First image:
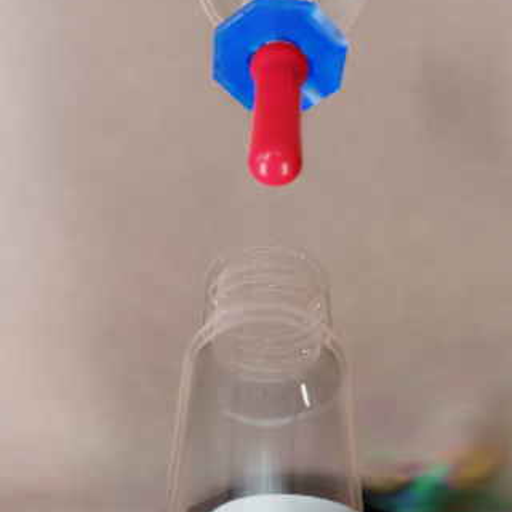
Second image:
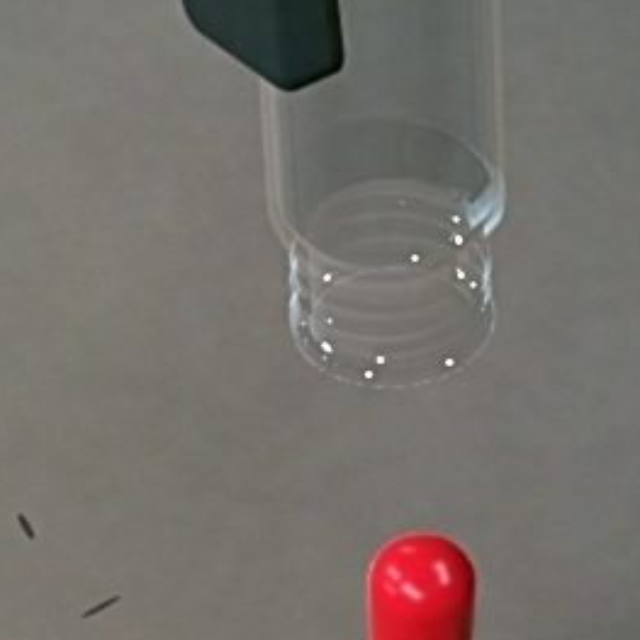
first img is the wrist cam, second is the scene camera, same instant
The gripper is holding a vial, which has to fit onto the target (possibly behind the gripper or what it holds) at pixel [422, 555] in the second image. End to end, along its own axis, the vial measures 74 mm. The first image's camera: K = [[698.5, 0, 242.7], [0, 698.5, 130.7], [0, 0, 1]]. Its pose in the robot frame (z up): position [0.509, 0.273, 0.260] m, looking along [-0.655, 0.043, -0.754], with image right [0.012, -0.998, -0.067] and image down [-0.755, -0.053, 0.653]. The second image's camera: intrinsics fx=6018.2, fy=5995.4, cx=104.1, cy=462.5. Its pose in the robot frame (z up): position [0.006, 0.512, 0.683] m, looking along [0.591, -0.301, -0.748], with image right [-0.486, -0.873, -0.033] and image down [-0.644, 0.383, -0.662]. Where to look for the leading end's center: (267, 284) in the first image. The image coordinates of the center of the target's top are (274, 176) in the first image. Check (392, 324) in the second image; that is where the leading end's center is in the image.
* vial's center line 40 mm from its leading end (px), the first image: (263, 502)
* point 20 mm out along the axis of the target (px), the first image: (271, 245)
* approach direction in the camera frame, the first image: [0.07, -0.65, 0.75]
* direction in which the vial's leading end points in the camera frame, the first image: [0.04, -0.56, 0.83]
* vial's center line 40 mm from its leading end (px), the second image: (379, 47)
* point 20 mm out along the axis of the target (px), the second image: (423, 441)
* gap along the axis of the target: 34.4 mm
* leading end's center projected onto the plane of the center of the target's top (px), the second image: (391, 522)
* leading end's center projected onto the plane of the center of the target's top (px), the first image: (273, 156)

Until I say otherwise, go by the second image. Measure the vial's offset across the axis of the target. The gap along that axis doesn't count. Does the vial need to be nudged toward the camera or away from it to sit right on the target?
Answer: Toward it

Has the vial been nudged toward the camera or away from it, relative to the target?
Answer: Away from it

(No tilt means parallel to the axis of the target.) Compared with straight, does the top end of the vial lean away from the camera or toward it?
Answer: away

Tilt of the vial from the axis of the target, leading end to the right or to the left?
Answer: right

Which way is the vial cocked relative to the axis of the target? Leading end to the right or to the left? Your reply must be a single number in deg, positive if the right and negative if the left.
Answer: 2.3
